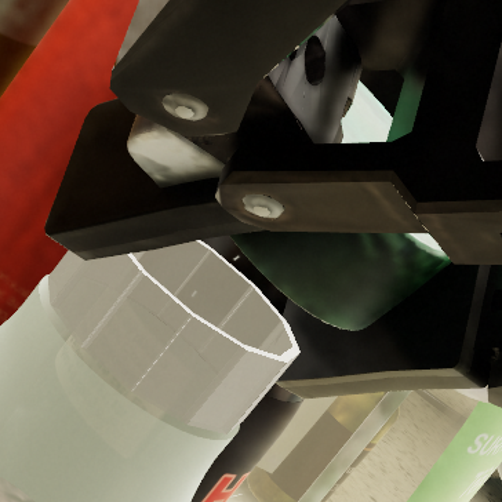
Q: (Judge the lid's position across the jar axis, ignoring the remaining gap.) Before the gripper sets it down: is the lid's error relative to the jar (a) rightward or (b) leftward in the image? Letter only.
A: a
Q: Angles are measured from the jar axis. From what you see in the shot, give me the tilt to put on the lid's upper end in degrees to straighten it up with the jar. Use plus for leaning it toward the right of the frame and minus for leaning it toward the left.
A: -11°
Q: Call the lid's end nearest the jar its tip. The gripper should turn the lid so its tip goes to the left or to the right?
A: So the tip goes to the right.
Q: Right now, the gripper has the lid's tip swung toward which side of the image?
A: Left
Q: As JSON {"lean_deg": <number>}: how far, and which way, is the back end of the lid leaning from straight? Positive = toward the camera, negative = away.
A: {"lean_deg": 9}
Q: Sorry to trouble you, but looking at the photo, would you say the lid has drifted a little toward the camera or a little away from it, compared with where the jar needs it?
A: toward
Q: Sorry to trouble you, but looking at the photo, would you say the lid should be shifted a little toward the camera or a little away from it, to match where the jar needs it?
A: away
